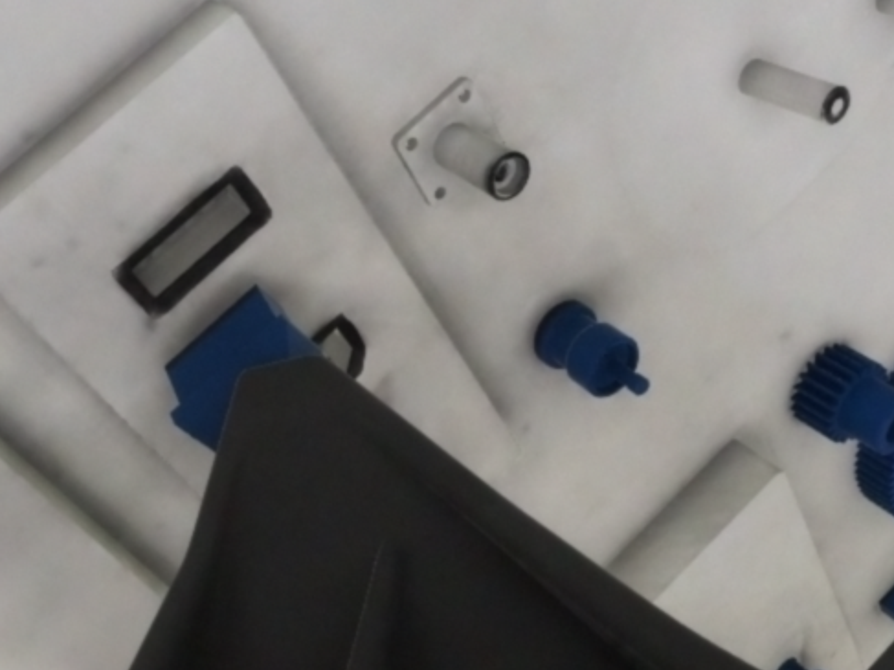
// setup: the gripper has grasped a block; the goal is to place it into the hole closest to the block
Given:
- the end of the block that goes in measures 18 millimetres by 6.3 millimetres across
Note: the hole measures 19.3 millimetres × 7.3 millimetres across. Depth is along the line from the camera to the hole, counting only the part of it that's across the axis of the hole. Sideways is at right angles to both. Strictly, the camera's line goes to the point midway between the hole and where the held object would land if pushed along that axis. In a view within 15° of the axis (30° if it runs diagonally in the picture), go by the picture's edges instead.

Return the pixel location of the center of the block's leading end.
(223, 336)
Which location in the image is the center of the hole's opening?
(193, 241)
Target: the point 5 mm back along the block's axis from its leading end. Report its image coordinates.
(233, 357)
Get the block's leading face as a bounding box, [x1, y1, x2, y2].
[163, 283, 281, 387]
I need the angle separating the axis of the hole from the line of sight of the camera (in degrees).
37°
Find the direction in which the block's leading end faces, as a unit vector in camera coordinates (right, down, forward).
[-0.31, -0.44, 0.84]
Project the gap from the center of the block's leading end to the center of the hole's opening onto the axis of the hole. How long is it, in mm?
7.5 mm
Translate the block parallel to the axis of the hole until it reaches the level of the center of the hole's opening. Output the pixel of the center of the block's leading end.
(200, 312)
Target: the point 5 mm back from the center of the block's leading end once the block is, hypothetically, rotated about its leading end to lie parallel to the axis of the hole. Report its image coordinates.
(238, 353)
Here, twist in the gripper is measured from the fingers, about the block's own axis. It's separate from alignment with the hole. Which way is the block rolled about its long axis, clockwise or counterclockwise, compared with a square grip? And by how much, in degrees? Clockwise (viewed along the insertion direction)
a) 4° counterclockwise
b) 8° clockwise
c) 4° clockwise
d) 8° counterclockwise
d
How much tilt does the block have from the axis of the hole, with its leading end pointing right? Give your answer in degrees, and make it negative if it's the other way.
+10
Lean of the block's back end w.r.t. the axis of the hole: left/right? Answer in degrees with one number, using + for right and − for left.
-10
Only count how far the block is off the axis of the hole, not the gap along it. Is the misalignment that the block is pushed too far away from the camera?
Yes
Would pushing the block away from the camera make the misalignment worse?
Yes
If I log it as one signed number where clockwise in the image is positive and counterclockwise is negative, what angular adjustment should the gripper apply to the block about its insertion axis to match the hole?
9°
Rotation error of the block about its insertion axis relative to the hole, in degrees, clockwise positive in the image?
-9
